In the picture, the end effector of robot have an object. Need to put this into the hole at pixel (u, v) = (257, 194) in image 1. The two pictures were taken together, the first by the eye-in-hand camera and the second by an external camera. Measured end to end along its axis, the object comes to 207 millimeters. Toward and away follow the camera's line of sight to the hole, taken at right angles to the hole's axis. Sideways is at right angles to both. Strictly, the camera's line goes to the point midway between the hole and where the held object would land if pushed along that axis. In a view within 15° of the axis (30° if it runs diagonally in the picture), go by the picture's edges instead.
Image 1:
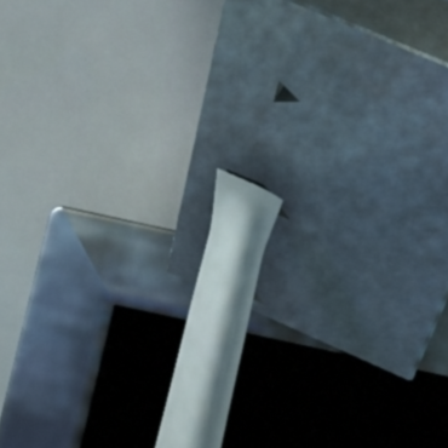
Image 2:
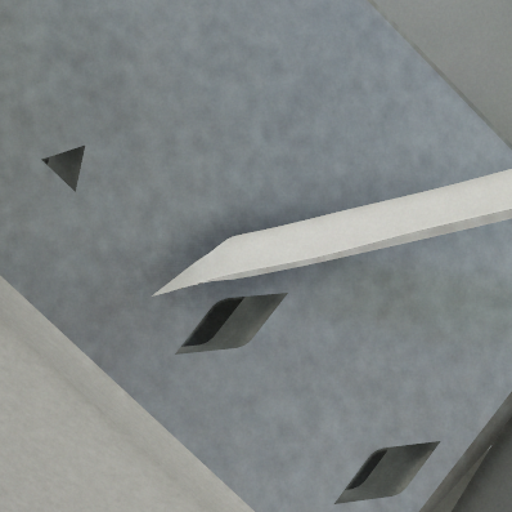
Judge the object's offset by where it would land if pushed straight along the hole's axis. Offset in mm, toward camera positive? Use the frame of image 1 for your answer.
9 mm

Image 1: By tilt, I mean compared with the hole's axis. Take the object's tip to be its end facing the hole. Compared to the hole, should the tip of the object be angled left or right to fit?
Right.
